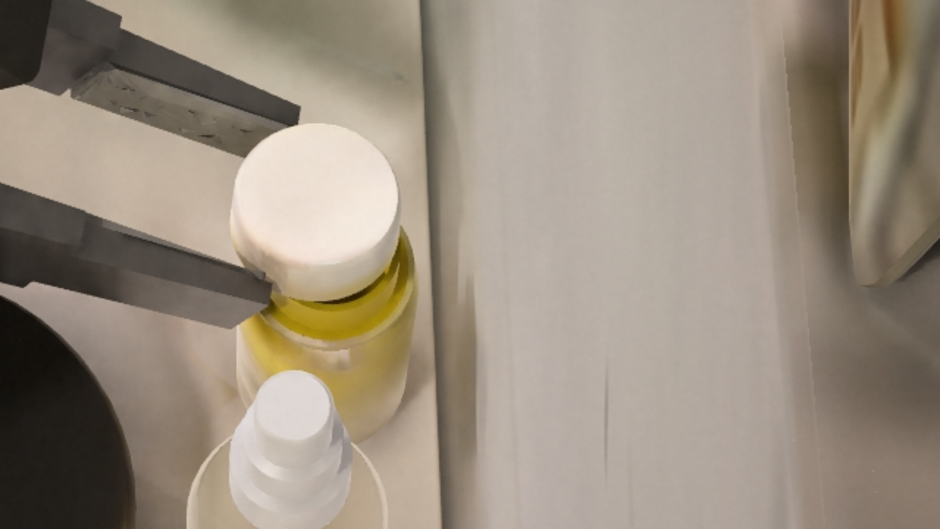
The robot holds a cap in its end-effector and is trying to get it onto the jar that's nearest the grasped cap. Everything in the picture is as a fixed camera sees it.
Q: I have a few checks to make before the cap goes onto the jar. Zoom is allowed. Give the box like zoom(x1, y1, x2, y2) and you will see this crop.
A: zoom(200, 90, 490, 380)
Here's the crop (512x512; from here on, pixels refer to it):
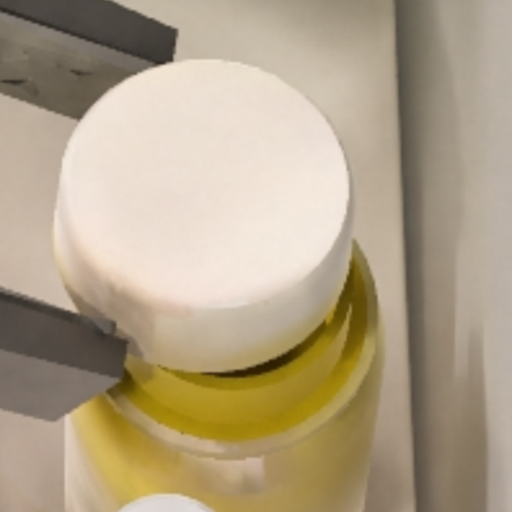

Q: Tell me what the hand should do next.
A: Swing the cap's top 6 deg closer to the camera, pivoting on its leading end. Shift the cap 3 mm right and 1 mm closer to the camera. Then slide it straight on.

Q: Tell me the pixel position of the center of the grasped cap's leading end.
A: (201, 244)

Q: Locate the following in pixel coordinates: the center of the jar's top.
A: (232, 275)

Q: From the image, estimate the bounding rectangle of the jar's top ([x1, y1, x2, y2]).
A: [110, 163, 353, 389]

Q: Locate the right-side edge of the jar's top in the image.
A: (354, 284)

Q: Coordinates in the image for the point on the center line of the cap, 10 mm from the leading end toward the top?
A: (207, 201)

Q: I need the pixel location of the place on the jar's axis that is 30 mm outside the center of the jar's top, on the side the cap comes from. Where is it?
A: (240, 169)

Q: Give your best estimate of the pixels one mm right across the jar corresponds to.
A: 9.4

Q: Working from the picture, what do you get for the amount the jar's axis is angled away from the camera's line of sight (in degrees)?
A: 21 deg

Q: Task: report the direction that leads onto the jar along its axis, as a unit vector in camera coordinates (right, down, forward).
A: [-0.06, 0.36, 0.93]

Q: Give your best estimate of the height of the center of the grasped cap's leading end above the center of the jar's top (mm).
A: 5 mm

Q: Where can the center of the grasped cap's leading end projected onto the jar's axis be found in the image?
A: (233, 257)

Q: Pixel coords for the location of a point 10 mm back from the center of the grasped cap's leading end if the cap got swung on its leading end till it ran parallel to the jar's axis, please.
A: (204, 209)

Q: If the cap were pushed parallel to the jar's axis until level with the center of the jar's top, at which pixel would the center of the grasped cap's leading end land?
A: (200, 262)
